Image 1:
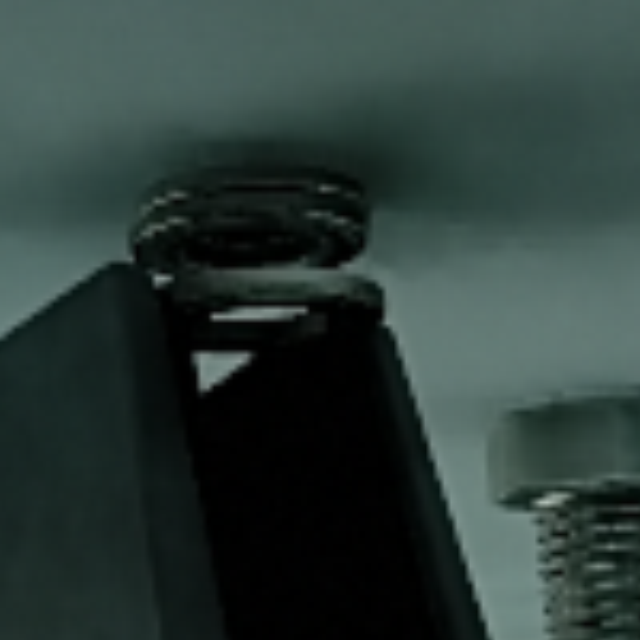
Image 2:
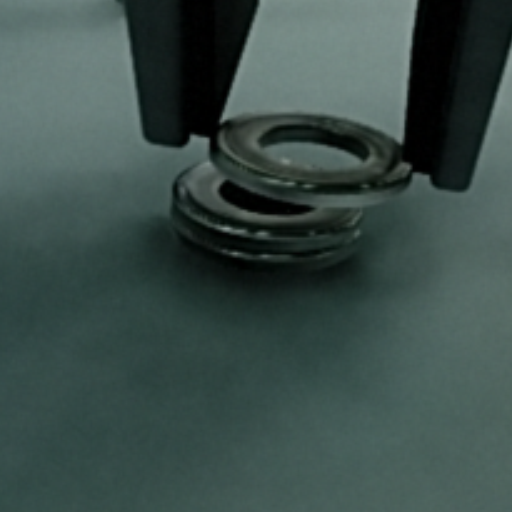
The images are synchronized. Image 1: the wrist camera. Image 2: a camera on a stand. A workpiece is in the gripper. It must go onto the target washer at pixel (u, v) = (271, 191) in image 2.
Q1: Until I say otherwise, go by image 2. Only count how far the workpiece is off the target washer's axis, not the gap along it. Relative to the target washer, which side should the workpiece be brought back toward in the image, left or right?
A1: Left
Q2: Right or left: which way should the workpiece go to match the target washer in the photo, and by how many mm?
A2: Left, 4 mm
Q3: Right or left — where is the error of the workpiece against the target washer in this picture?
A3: Right
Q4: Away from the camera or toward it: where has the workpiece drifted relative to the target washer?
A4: Toward it
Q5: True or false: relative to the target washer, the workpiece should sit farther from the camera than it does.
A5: True
